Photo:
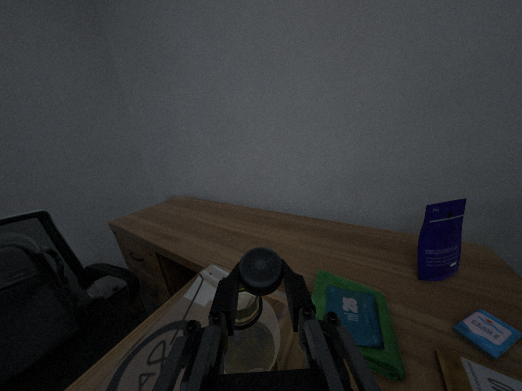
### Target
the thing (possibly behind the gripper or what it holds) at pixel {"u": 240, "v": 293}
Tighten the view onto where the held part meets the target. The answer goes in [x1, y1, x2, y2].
[200, 210, 340, 350]
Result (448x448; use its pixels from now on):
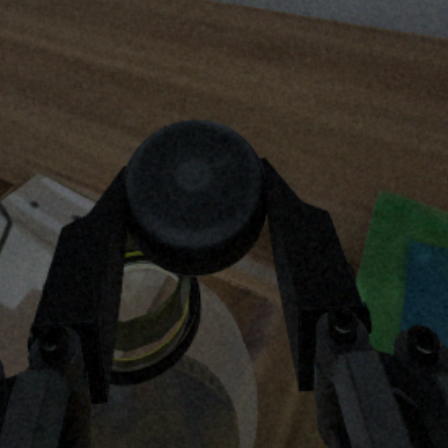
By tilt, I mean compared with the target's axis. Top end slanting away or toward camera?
toward
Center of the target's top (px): (129, 268)
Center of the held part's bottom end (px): (195, 200)
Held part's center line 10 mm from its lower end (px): (194, 181)
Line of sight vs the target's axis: 41°
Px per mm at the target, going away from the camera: 2.9
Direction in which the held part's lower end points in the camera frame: [0.04, 0.80, 0.59]
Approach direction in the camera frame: [0.08, 0.94, 0.33]
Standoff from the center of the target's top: 2.31 cm
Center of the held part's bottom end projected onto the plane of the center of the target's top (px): (201, 260)
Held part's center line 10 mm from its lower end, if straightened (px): (192, 172)
